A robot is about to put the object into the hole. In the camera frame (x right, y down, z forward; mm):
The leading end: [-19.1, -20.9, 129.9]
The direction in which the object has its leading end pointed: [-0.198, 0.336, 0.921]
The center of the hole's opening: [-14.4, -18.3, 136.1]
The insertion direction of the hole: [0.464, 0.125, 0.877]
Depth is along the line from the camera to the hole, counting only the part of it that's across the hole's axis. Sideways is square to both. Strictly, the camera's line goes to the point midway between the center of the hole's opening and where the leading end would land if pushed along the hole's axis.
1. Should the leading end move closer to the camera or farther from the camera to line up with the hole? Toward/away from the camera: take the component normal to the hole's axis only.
closer
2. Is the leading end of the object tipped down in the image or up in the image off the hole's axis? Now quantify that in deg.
down, 28°
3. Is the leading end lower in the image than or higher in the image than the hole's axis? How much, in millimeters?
higher, 0.9 mm
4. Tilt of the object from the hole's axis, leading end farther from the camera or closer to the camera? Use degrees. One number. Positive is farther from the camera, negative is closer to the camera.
31
